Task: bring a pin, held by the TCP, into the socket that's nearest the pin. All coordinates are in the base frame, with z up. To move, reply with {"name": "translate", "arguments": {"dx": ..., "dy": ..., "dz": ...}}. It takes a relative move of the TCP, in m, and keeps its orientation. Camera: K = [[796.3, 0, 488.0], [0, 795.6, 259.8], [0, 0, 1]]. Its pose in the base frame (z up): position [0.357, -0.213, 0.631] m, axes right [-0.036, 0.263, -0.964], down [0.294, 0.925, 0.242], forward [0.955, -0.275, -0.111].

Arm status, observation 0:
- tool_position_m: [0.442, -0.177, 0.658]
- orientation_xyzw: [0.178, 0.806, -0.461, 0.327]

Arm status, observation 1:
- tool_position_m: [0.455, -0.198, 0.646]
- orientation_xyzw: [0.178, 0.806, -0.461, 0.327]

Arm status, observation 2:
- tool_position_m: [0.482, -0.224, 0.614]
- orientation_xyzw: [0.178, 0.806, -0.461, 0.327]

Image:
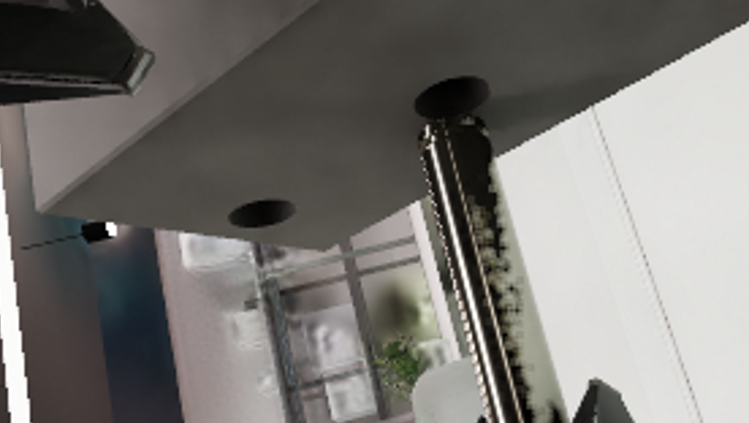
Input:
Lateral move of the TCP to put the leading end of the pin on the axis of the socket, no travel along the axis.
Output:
{"name": "translate", "arguments": {"dx": -0.008, "dy": 0.000, "dz": -0.001}}
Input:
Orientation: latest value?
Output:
[0.178, 0.806, -0.461, 0.327]
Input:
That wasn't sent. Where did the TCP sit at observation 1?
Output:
[0.455, -0.198, 0.646]
